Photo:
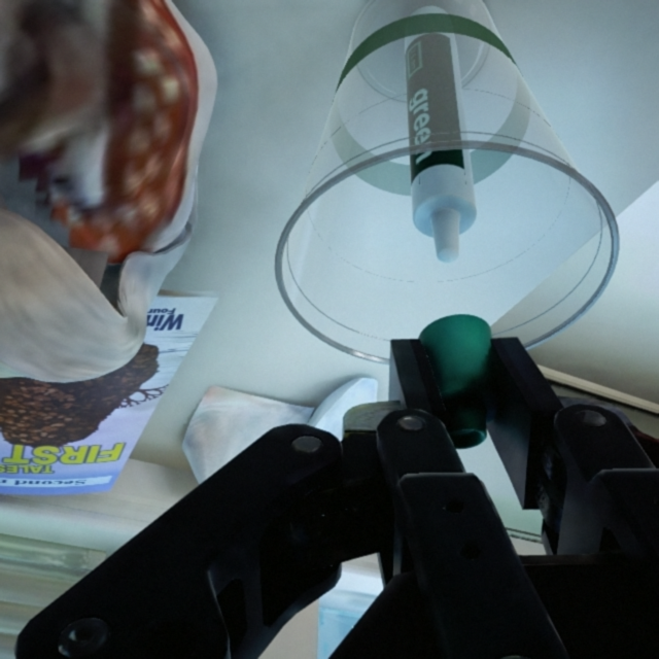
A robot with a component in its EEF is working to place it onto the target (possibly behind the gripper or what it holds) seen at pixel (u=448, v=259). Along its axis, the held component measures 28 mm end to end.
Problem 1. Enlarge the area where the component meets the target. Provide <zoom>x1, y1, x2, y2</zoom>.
<zoom>290, 160, 580, 450</zoom>
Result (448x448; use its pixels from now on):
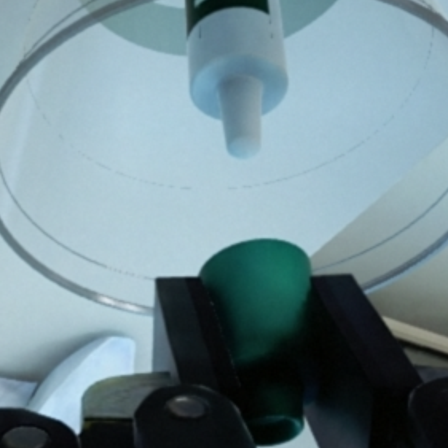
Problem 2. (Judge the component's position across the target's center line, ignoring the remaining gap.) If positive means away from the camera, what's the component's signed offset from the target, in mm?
-7.1 mm
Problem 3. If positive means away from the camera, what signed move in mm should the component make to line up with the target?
+7.1 mm
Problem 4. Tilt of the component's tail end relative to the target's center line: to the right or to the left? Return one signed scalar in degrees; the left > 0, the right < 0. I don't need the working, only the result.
0
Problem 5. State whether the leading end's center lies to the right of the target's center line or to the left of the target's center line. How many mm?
0.6 mm left
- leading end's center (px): (252, 269)
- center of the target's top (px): (244, 154)
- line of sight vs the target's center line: 49 degrees
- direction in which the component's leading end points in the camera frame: [0.02, -0.81, 0.58]
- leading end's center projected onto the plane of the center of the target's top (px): (238, 127)
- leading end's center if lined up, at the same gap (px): (258, 295)
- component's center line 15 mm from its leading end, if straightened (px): (260, 353)
